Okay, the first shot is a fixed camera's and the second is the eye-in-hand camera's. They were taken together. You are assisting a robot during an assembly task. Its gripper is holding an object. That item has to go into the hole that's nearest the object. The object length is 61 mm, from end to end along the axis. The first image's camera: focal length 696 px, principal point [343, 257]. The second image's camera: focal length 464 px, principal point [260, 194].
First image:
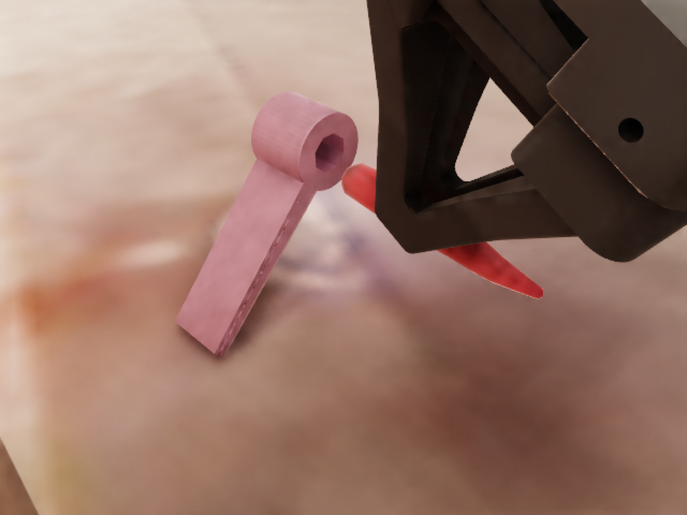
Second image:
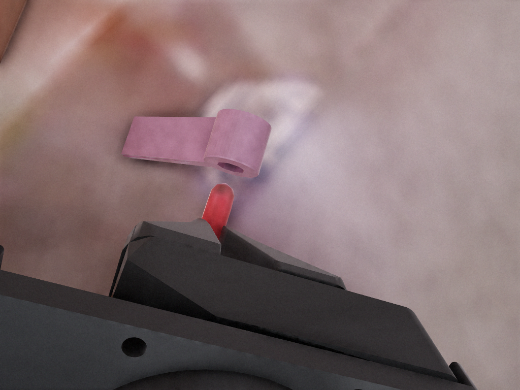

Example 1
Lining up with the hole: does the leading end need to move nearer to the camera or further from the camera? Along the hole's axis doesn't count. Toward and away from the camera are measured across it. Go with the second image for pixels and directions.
Nearer
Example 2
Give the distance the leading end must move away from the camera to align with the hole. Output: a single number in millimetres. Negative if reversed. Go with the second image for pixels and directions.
-4
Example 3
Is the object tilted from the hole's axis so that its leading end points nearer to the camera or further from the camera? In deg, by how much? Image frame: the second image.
7° nearer
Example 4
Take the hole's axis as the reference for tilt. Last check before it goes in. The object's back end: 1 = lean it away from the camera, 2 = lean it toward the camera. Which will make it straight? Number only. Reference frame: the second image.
2
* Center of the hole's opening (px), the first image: [329, 152]
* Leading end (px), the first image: [345, 172]
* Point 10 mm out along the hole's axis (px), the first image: [356, 165]
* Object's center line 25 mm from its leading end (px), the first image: [418, 218]
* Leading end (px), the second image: [225, 182]
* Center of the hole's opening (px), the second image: [230, 167]
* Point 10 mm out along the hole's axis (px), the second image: [223, 192]
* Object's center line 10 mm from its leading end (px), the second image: [218, 207]
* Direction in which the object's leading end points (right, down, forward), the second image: [0.27, -0.96, 0.07]
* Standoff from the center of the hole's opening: 5 mm
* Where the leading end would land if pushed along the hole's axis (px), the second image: [229, 169]
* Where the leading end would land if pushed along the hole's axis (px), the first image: [330, 165]
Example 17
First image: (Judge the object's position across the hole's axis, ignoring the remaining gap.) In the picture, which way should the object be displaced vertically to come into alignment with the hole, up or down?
Up
